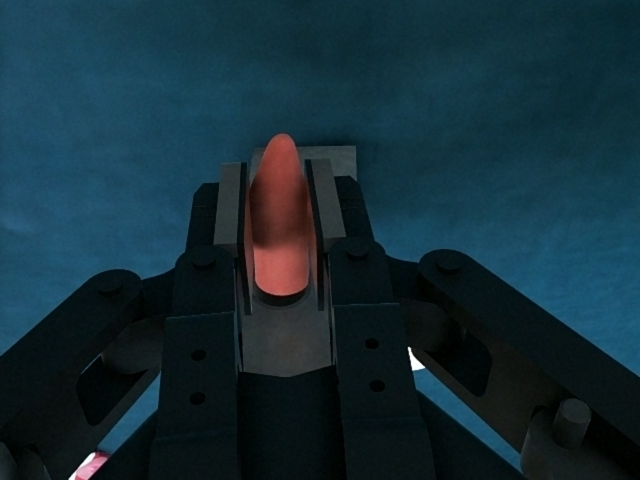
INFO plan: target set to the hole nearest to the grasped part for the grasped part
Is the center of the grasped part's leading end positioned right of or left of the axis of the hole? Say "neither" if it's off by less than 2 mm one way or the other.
neither
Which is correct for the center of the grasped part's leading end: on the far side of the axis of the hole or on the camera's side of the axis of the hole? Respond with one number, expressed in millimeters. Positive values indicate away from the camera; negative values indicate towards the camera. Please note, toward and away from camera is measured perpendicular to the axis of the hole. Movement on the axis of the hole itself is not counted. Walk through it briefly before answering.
Leading end at (282, 277), hole at (279, 282)
Gap along the axis ≈ 19.1 mm
Pushed straight in, it lands at (288, 313)
Its miss has a component of 31.9 px towards the camera
Scale that way ≈ 2.61 px/mm
Offset = 31.9 / 2.61 = 12.2 mm
Answer: -12.2
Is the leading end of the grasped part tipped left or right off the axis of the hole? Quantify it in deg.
Left, 6°
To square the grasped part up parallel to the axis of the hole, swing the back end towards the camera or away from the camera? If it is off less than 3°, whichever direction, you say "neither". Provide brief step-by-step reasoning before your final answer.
If it were straight, the grasped part would be seen about 37° from end-on
It's seen about 49° from end-on
Its back end leans 49 - 37 = 12° away from the camera, so its leading end points towards the camera
Answer: Towards
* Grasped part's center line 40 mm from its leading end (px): (278, 156)
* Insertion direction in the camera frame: [0.06, 0.63, 0.77]
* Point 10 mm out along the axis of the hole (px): (276, 263)
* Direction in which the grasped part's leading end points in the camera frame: [-0.01, 0.79, 0.61]
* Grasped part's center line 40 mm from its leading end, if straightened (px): (265, 179)
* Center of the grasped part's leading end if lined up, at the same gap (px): (273, 245)
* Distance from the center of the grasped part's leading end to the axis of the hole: 12.3 mm
